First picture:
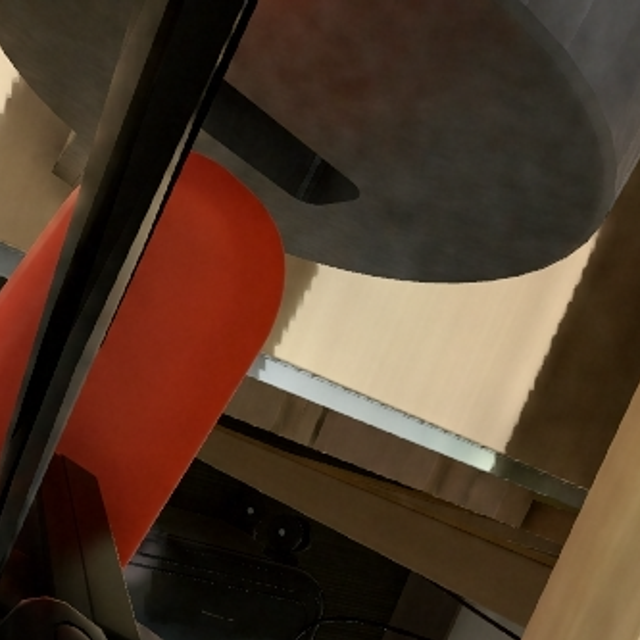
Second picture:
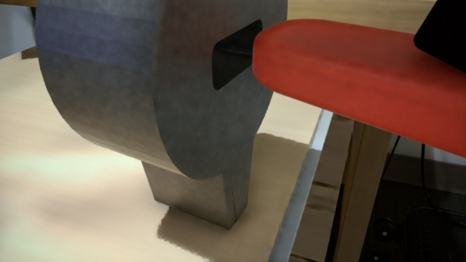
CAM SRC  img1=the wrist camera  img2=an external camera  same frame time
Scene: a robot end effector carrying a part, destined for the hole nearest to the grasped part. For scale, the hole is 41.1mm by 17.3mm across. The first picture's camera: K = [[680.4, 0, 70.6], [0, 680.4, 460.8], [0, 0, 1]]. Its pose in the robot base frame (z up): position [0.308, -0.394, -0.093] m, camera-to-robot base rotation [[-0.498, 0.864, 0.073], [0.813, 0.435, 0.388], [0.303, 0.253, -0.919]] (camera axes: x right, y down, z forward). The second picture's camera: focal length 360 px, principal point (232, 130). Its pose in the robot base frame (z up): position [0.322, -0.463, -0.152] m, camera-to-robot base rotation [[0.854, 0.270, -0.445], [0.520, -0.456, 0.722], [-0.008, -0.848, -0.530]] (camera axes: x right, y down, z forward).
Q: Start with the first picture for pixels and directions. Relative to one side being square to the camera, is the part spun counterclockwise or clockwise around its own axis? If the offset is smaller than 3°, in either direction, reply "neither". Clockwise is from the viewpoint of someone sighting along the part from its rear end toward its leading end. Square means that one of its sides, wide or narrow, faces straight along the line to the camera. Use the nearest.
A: clockwise
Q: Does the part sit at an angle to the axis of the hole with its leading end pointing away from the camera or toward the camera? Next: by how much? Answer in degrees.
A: 1.3° away
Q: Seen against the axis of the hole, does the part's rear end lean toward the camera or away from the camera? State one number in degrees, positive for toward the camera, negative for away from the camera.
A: 1.3
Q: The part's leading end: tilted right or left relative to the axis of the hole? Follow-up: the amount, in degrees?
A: 6.7° right
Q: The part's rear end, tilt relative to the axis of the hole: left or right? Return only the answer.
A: left
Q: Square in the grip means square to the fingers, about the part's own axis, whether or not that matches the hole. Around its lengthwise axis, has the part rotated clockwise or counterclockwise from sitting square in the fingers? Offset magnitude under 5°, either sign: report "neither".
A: neither
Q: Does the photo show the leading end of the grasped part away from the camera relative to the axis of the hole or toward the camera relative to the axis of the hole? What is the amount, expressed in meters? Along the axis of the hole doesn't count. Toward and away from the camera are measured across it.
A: 0.005 m toward
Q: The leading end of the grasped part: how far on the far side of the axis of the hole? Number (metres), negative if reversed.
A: -0.005
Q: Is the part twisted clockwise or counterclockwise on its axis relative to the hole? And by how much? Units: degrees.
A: 2.1° counterclockwise
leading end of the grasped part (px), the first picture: (225, 184)
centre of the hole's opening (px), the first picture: (250, 135)
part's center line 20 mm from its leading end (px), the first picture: (152, 293)
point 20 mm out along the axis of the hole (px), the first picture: (192, 249)
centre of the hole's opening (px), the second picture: (240, 52)
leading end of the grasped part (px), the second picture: (263, 45)
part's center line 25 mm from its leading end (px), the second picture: (330, 61)
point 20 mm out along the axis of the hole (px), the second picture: (290, 60)
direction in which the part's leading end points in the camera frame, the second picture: [-0.82, -0.32, 0.47]
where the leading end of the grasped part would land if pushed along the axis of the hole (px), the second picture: (237, 40)
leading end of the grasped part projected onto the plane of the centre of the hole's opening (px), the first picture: (257, 121)
